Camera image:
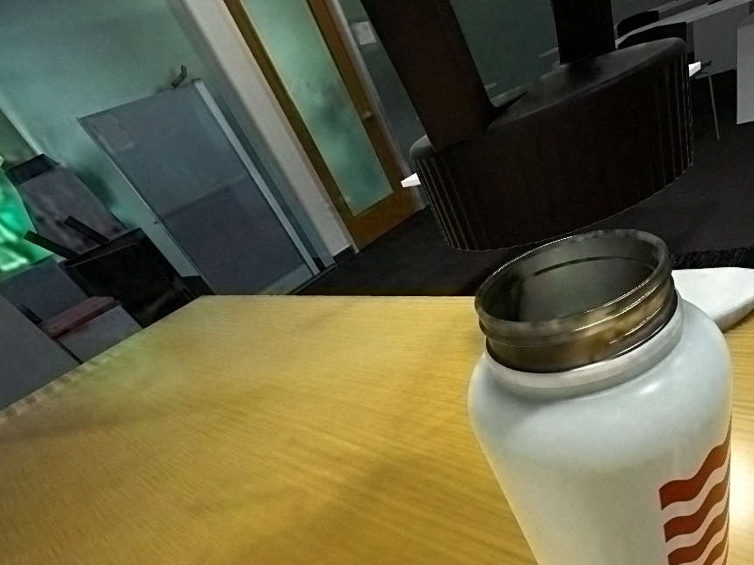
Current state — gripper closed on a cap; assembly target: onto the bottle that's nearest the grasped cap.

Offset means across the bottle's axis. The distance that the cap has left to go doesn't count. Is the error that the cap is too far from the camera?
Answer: Yes
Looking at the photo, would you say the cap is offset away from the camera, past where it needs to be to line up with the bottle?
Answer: Yes
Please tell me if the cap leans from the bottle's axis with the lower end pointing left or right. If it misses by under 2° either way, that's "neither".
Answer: neither
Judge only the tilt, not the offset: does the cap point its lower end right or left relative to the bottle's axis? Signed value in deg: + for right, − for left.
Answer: 1
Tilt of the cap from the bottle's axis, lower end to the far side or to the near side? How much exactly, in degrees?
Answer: 1° to the near side
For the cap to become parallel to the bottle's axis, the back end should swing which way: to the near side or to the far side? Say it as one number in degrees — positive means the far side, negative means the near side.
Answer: -1
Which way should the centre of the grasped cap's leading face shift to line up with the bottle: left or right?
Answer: left
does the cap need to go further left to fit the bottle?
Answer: yes
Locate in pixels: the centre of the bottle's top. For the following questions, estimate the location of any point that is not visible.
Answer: (565, 271)
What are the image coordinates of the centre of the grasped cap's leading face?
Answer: (560, 194)
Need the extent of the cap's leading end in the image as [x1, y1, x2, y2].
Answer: [445, 144, 694, 252]
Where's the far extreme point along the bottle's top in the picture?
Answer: (558, 238)
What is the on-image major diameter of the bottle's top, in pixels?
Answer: 202
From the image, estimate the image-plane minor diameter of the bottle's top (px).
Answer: 79
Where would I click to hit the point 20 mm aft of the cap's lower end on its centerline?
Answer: (539, 109)
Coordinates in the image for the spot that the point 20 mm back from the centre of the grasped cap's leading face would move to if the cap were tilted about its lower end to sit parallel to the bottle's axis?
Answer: (541, 108)
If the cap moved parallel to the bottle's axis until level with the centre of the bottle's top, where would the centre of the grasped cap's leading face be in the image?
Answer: (576, 265)
